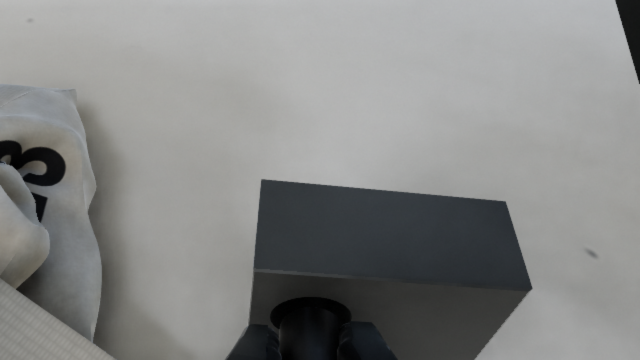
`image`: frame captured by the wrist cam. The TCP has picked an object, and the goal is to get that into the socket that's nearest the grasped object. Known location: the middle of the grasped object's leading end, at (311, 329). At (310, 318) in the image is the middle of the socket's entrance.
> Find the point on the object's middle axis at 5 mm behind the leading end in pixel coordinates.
(311, 346)
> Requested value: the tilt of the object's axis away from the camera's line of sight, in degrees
47
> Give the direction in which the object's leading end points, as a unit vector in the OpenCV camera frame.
[0.00, -0.53, 0.85]
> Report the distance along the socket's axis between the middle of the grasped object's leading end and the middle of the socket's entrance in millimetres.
3.9 mm
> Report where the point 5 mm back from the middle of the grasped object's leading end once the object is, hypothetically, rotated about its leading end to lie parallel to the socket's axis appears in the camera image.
(311, 349)
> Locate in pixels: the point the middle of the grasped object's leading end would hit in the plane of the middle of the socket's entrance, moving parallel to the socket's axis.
(311, 313)
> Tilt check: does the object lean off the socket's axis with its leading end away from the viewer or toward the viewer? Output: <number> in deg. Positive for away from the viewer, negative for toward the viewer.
15
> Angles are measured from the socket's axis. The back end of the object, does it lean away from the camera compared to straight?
No
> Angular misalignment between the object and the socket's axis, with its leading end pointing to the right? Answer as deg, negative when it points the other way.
0
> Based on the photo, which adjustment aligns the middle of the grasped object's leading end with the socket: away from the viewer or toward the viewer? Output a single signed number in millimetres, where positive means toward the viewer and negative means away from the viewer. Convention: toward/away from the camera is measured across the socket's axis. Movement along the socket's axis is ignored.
-2.0
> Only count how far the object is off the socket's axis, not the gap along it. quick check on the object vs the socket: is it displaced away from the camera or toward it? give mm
toward the camera, 2.0 mm
